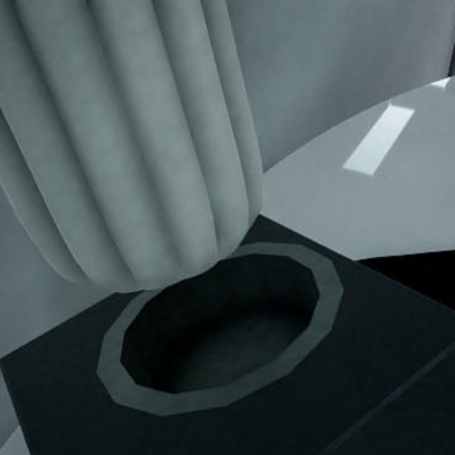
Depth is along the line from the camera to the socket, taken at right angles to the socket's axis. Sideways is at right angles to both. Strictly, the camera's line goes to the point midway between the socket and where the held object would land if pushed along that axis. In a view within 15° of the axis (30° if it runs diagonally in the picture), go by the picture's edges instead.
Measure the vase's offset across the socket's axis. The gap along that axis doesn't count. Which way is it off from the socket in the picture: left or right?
Left
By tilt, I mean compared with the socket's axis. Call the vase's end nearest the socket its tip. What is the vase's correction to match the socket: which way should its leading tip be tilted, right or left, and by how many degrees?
Right, 4.6 degrees
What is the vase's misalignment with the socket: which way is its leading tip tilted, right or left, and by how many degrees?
Left, 4.6 degrees
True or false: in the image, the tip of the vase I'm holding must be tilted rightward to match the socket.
True
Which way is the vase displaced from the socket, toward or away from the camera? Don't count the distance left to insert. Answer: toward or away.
toward
